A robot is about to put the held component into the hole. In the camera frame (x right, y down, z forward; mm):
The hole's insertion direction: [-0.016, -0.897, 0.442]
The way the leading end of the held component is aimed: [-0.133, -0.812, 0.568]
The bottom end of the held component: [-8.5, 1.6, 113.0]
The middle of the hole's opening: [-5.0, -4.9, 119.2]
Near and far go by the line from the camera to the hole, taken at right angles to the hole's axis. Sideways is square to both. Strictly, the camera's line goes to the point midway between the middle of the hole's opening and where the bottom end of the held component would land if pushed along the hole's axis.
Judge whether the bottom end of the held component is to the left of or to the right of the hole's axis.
Left
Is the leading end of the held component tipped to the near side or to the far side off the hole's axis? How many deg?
Far side, 9°
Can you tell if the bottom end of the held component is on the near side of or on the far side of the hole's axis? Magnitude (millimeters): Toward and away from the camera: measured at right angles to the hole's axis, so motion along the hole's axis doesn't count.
Near side, 2 mm
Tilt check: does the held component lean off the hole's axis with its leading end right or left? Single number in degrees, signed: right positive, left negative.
-6
